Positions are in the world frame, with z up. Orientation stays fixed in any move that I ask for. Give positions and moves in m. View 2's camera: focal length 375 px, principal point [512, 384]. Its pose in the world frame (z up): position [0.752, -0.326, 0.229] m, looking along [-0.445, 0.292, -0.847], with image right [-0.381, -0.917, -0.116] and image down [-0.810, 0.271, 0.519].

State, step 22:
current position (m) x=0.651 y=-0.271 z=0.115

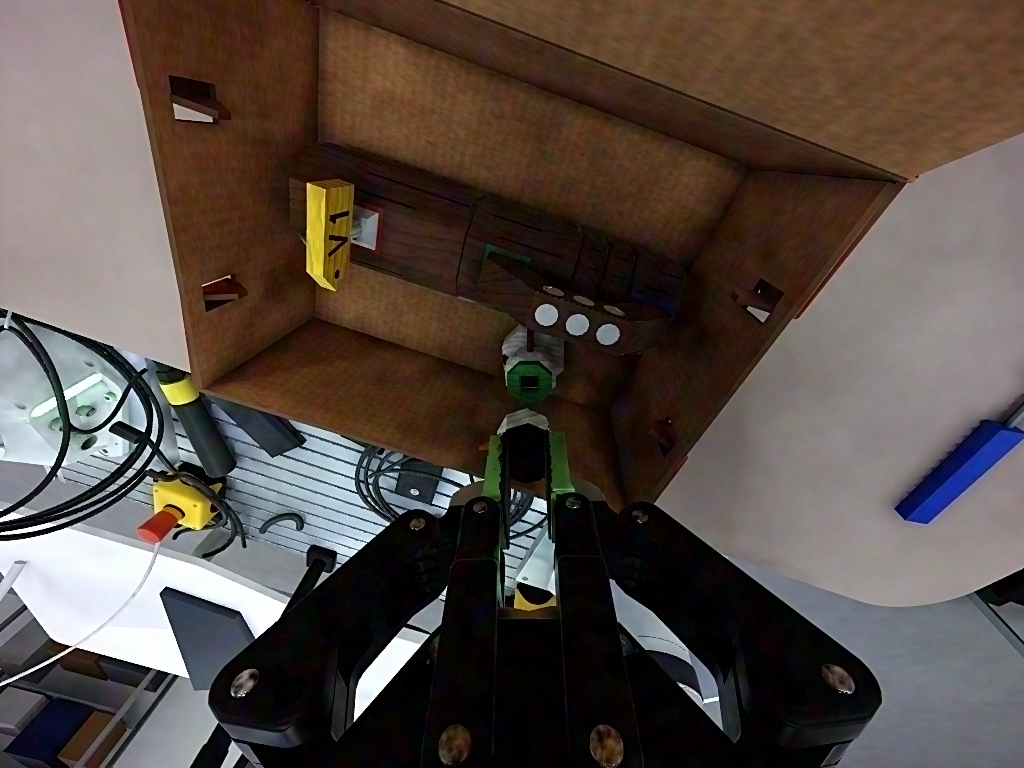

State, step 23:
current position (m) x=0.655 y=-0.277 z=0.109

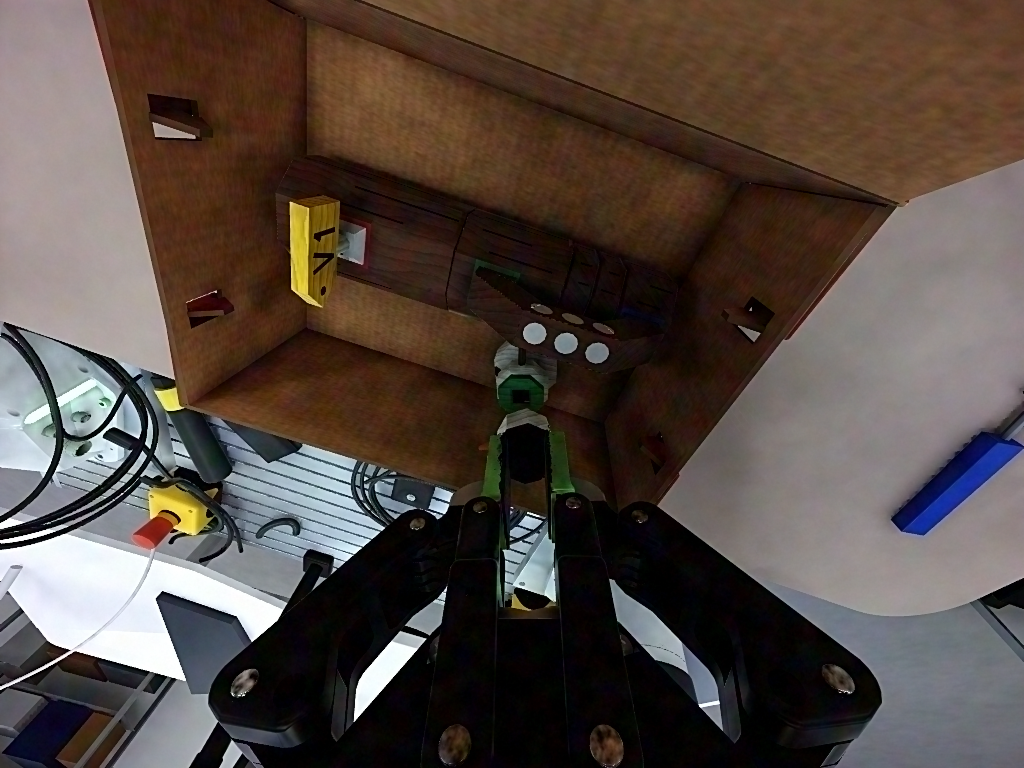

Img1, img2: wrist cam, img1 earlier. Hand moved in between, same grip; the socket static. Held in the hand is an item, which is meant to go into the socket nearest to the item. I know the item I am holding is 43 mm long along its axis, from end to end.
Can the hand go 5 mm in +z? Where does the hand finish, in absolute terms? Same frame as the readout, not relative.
x=0.655 y=-0.277 z=0.114
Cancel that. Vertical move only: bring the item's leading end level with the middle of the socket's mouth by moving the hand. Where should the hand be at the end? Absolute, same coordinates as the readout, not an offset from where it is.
x=0.655 y=-0.277 z=0.094
